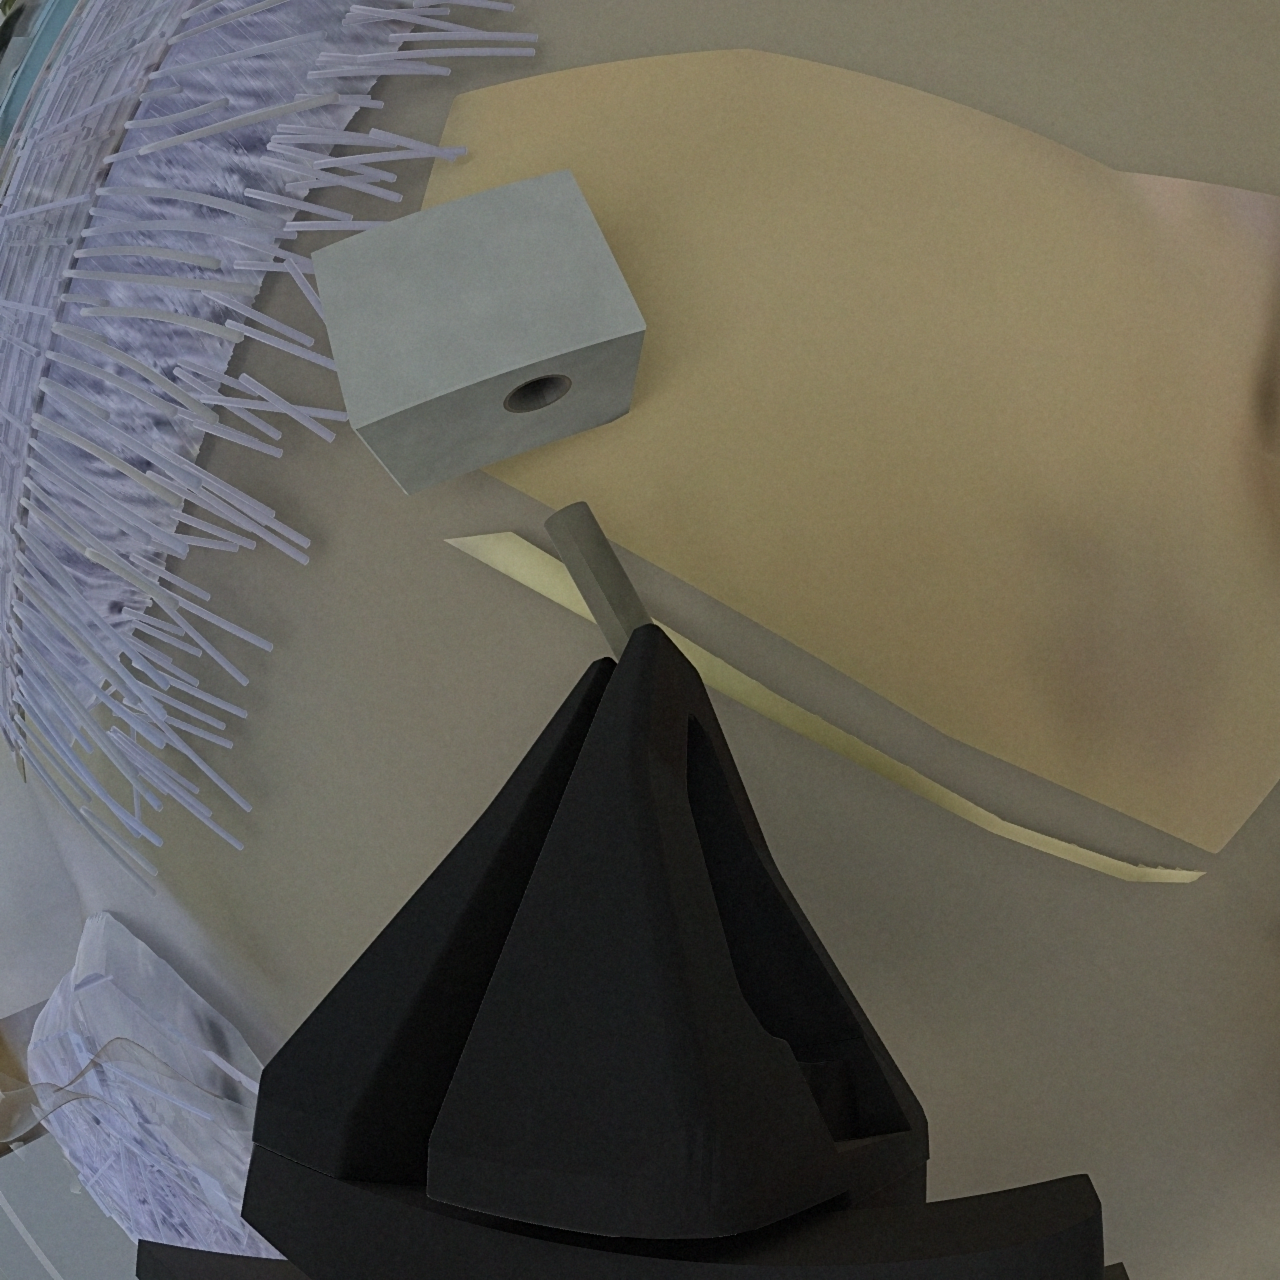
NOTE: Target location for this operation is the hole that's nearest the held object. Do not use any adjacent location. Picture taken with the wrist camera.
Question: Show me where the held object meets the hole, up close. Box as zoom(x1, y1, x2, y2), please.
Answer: zoom(400, 290, 790, 680)
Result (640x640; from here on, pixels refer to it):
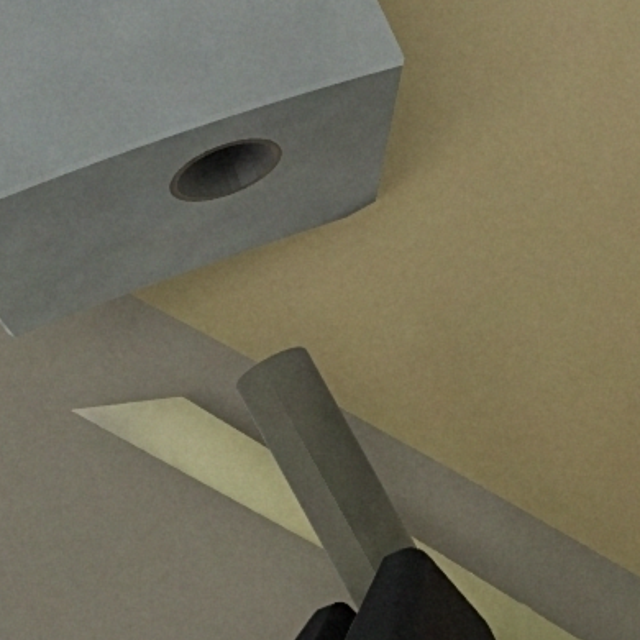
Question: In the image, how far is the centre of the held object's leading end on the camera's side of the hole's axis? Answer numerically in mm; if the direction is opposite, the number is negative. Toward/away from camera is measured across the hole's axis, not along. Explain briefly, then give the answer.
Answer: Leading end at [269, 366], hole at [225, 171]
Gap along the axis ≈ 21.0 mm
Pushed straight in, it lands at [202, 187]
Its miss has a component of 6.7 px away from the camera
Scale that way ≈ 4.04 px/mm
Offset = 6.7 / 4.04 = 1.7 mm
=> -1.7
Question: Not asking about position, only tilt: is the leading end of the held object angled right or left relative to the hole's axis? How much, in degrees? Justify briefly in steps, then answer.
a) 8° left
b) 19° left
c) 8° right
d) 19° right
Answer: Leading end at [269, 366]
20 mm back along its center line: [367, 542]
If it were straight, that would be at [341, 553]
The difference has a component of 28.3 px right
At about 10.31 px/mm, that's 28.3 / 10.31 = 2.7 mm
Its rear end leans asin(2.7 / 20) = 8° that way, so its leading end points left
=> a
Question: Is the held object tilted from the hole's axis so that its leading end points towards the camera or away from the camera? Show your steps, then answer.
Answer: If it were straight, the held object would be seen about 75° from end-on
It's seen about 77° from end-on
Its rear end leans 77 - 75 = 2° away from the camera, so its leading end points towards the camera
=> towards
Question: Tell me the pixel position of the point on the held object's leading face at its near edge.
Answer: [265, 357]
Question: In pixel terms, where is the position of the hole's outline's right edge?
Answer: [274, 153]
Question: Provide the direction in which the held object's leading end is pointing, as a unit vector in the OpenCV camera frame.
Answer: [-0.49, -0.87, 0.01]
